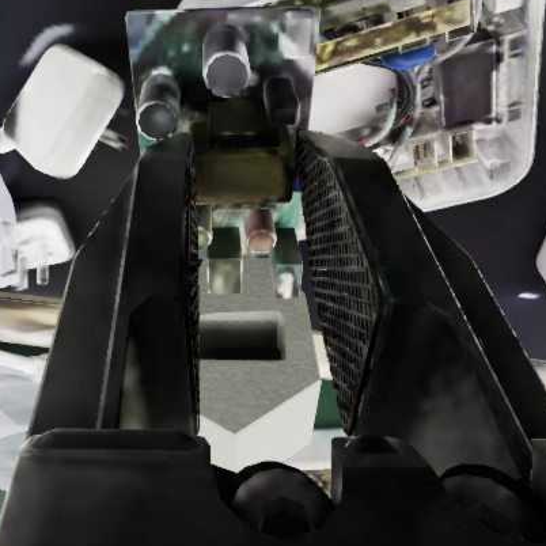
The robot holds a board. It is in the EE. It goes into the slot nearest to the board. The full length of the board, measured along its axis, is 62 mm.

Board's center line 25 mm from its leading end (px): (224, 192)
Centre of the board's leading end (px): (224, 276)

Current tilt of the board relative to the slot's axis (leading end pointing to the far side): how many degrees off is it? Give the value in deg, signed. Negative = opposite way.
-7
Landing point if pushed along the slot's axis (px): (231, 401)

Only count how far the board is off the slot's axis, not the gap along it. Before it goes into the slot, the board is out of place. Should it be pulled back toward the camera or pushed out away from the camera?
Pushed out

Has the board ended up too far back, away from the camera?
No

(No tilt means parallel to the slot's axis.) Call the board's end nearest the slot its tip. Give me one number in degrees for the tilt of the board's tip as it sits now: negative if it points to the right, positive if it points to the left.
+2°

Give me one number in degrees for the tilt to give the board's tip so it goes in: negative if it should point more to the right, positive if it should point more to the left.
-2°
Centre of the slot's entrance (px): (229, 336)
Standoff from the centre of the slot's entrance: 6.39 cm
